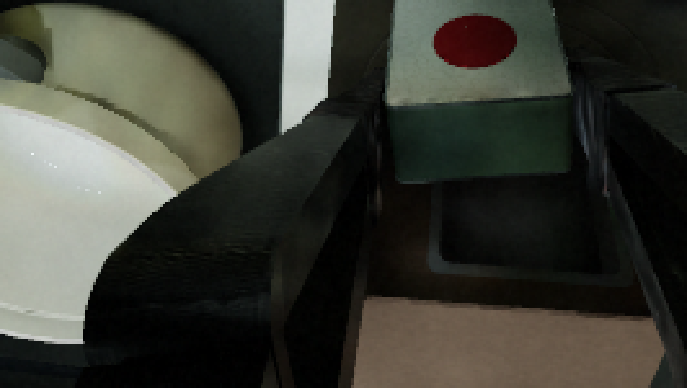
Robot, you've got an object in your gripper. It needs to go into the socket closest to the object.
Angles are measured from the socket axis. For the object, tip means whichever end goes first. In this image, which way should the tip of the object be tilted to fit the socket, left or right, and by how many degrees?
Left, 9 degrees
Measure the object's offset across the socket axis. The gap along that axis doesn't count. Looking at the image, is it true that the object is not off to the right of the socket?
Yes
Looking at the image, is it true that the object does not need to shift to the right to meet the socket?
No
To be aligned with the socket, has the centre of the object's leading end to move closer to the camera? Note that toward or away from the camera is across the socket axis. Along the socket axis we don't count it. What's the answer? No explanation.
yes
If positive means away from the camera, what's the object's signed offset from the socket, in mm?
+7.3 mm
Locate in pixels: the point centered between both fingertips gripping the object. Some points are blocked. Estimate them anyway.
(475, 71)
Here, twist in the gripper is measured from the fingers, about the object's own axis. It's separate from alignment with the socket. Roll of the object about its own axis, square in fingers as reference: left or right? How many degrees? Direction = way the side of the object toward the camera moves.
left, 1°
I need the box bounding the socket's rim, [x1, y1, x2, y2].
[438, 119, 622, 275]
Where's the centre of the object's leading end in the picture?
(479, 113)
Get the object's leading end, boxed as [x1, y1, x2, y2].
[394, 54, 574, 186]
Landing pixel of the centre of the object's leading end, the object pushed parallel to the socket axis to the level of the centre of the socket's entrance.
(473, 152)
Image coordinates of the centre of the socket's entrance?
(525, 189)
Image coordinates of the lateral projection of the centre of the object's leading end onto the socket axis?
(533, 149)
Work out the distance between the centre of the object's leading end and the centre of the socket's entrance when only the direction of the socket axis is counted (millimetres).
13.4 mm
